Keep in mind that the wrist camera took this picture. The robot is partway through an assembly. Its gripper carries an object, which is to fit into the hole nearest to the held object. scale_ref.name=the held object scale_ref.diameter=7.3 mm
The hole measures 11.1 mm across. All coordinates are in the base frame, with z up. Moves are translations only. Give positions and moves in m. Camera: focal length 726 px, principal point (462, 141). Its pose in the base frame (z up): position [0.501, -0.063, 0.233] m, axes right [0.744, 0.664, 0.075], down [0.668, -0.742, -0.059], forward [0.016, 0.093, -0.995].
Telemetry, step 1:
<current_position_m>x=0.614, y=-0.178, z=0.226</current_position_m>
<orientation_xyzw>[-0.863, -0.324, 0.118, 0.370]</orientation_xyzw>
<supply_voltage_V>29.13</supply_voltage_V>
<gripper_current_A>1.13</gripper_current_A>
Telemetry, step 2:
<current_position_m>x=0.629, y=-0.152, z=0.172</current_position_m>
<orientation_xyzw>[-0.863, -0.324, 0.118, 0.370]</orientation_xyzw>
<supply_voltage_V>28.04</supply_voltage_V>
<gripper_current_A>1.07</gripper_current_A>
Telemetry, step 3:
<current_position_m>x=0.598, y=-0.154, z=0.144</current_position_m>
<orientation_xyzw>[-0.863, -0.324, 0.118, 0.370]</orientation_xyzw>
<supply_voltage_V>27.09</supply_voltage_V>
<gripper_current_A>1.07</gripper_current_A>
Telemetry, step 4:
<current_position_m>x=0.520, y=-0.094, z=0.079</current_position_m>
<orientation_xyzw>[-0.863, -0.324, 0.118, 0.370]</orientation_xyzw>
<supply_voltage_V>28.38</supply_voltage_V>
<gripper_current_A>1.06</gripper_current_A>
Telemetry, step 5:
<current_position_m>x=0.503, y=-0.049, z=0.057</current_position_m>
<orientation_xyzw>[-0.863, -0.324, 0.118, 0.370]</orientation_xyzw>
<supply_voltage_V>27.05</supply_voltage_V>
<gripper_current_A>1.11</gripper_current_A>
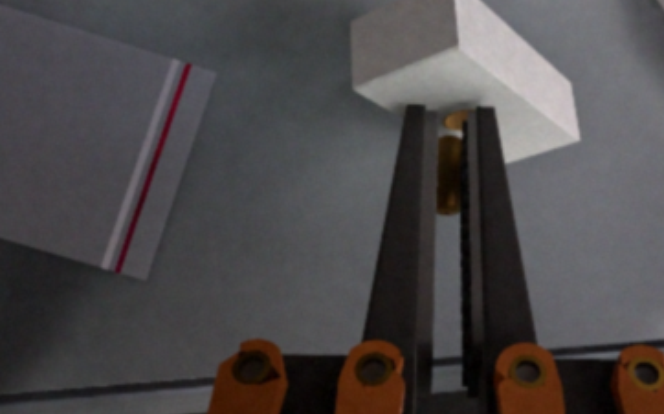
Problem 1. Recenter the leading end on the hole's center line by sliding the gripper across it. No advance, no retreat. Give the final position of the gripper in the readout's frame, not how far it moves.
x=0.505, y=-0.045, z=0.060
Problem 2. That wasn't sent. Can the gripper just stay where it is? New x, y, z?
x=0.503, y=-0.049, z=0.057
